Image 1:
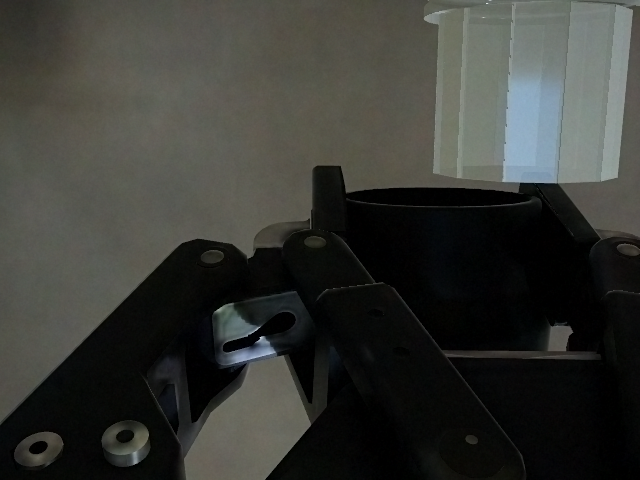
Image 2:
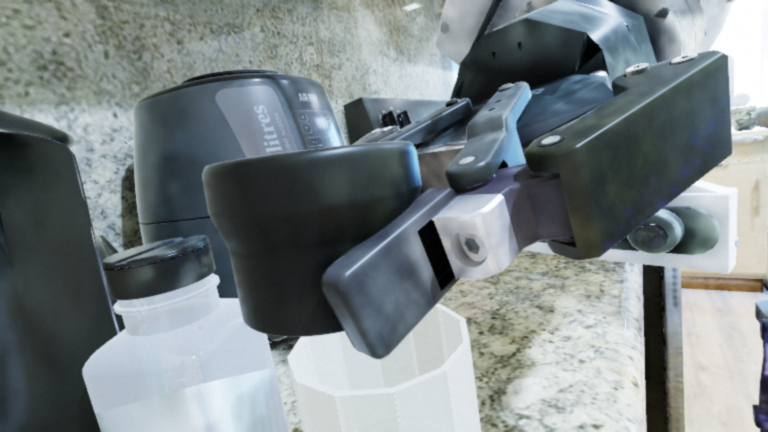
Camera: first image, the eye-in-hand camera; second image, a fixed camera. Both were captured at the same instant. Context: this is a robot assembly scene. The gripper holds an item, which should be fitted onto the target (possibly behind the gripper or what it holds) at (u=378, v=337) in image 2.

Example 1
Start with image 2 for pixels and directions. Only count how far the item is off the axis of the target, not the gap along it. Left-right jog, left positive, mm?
-9.0 mm

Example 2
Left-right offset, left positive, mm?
9.0 mm

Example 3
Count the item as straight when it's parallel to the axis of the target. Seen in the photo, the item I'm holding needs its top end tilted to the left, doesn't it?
Yes

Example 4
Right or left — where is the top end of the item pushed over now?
It is pushed over to the right.

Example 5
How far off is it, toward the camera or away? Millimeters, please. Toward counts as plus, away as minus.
-18.3 mm
